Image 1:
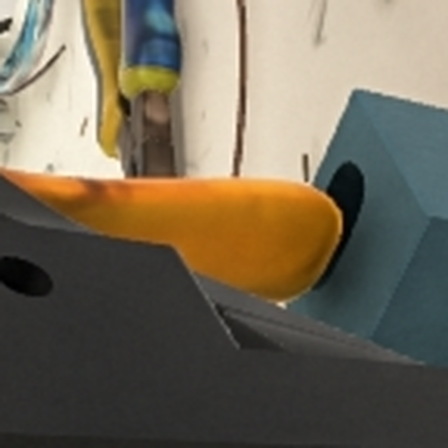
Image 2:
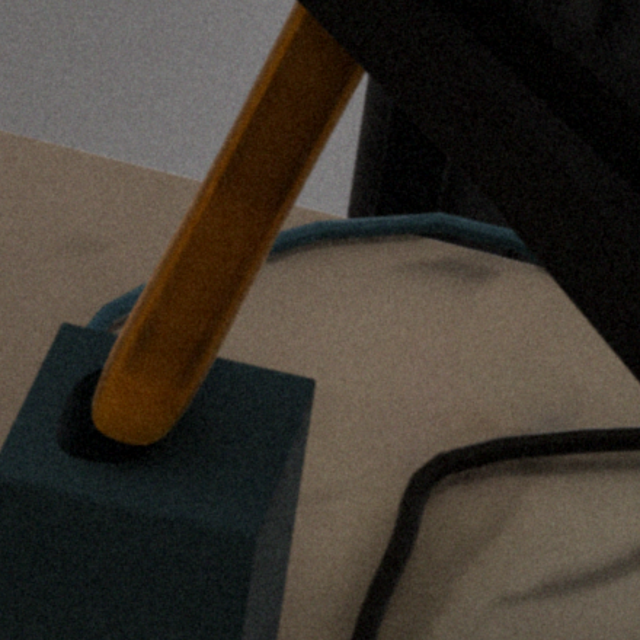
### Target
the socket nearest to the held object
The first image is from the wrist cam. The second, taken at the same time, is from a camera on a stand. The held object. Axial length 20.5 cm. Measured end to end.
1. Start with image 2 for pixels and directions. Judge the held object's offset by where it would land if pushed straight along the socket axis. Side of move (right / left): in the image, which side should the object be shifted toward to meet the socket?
Left
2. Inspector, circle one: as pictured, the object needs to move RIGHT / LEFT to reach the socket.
Left
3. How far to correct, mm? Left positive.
1.3 mm
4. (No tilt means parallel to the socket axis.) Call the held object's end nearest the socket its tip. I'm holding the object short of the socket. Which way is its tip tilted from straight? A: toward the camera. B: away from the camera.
A
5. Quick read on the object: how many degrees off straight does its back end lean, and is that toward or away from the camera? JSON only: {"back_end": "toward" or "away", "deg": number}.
{"back_end": "away", "deg": 2}
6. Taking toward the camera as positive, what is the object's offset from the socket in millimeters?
2.9 mm
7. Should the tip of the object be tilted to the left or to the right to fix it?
The tip should be tilted to the right.
